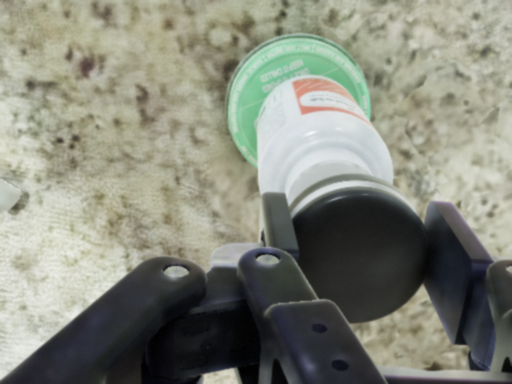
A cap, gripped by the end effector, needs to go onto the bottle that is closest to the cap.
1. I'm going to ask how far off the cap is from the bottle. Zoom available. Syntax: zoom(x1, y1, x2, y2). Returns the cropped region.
zoom(170, 70, 460, 360)
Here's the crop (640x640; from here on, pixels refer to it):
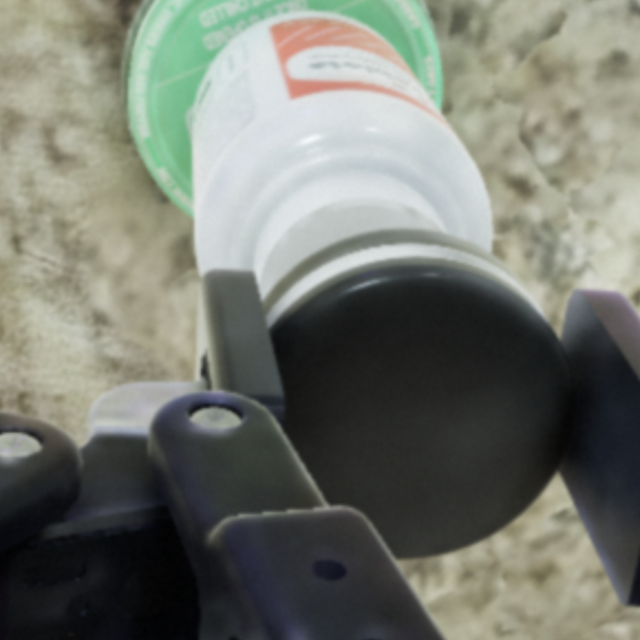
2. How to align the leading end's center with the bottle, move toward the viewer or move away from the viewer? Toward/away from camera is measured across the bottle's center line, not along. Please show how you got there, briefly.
Leading end at [393, 371], bottle at [361, 296]
Gap along the axis ≈ 32.9 mm
Pushed straight on, it lands at [361, 277]
Its miss has a component of 18.2 px toward the viewer
Scale that way ≈ 6.05 px/mm
Offset = 18.2 / 6.05 = 3.0 mm
Answer: Away
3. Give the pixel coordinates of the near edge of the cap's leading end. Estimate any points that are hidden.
[347, 235]
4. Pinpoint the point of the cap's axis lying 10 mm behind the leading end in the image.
[405, 408]
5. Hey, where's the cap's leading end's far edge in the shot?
[435, 496]
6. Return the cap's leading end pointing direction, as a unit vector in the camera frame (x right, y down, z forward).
[-0.01, -0.38, 0.92]
